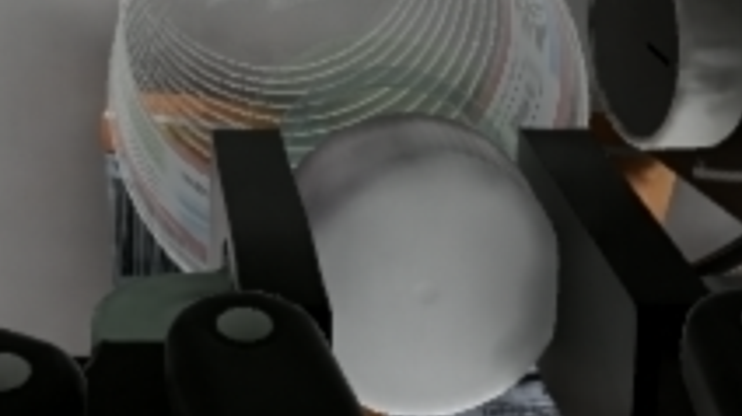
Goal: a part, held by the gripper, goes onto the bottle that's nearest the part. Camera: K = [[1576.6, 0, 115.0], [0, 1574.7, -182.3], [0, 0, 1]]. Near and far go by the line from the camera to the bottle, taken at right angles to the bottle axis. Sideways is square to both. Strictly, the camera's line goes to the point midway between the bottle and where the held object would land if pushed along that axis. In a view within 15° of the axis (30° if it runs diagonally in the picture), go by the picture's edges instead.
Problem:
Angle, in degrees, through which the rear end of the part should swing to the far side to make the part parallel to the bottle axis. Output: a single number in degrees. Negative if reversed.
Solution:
-4
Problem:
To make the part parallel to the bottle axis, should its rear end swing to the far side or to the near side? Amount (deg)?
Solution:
4° to the near side
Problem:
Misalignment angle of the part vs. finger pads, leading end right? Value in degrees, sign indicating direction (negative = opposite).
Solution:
0
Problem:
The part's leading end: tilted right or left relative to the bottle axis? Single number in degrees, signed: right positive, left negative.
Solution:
-1
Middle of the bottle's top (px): (386, 194)
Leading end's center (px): (403, 240)
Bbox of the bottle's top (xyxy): [256, 69, 516, 318]
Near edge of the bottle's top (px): (339, 77)
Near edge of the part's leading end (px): (356, 122)
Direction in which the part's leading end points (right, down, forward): [-0.02, -0.18, 0.98]
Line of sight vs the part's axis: 28°
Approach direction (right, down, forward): [0.03, -0.12, 0.99]
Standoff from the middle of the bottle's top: 13.1 mm
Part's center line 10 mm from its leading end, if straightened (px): (420, 281)
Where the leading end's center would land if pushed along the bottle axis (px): (385, 194)
